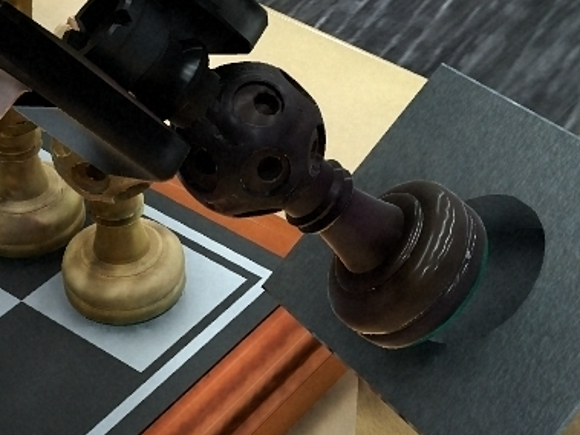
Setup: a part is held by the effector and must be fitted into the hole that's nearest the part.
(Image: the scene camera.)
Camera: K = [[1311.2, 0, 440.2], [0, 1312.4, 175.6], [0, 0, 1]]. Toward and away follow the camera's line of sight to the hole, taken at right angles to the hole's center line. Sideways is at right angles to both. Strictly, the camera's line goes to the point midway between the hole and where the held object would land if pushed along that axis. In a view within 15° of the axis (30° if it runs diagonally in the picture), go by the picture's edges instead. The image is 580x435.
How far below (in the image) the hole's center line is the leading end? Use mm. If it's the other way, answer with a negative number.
6.9
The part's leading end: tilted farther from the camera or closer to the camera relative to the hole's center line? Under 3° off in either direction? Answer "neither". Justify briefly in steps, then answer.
Leading end at (425, 277)
50 mm back along its center line: (227, 124)
If it were straight, that would be at (250, 131)
The difference has a component of 24.6 px farther from the camera
At about 3.56 px/mm, that's 24.6 / 3.56 = 6.9 mm
Its rear end leans asin(6.9 / 50) = 8° that way, so its leading end points closer to the camera
So: Closer
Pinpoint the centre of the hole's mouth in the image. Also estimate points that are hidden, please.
(471, 266)
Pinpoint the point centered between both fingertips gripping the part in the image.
(190, 99)
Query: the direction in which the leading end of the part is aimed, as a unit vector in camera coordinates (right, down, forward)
[0.63, 0.54, 0.56]
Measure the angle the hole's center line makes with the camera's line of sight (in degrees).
44
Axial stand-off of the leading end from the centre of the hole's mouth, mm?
6.9 mm
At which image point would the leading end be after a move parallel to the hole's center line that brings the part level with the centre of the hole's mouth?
(445, 294)
